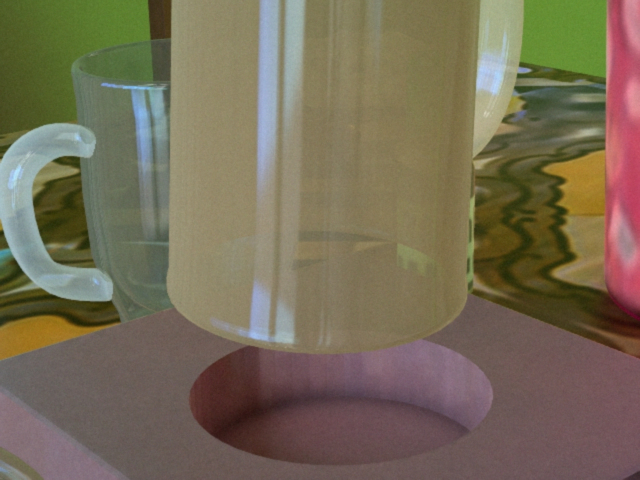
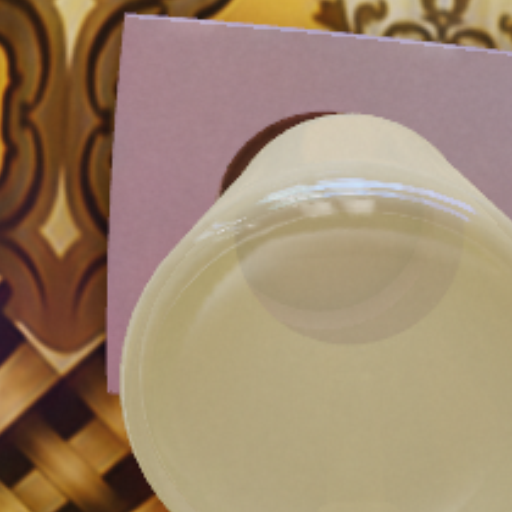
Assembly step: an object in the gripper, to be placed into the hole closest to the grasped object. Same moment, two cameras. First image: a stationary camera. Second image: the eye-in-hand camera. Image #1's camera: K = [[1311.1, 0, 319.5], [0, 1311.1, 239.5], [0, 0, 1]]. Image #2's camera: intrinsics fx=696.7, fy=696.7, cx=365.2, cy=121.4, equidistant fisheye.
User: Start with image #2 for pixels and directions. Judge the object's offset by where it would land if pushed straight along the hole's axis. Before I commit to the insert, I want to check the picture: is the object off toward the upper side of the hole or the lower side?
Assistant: It's off toward the upper side in the picture.
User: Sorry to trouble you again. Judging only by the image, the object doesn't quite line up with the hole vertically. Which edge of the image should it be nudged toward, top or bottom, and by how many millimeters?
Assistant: Bottom, 1.4 mm
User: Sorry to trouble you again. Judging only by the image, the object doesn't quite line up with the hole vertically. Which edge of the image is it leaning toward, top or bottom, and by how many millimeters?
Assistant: Top, 1.4 mm
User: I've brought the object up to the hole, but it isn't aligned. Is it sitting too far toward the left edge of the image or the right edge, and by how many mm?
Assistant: The right edge, 6.5 mm
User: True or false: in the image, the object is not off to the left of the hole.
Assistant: True
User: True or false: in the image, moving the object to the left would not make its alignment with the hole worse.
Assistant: True
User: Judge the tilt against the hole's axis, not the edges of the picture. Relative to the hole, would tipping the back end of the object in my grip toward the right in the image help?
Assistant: Yes
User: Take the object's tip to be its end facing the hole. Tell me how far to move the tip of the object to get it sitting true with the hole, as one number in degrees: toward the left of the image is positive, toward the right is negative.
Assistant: 5°
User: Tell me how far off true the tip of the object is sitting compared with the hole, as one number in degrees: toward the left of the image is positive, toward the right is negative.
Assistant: -5°
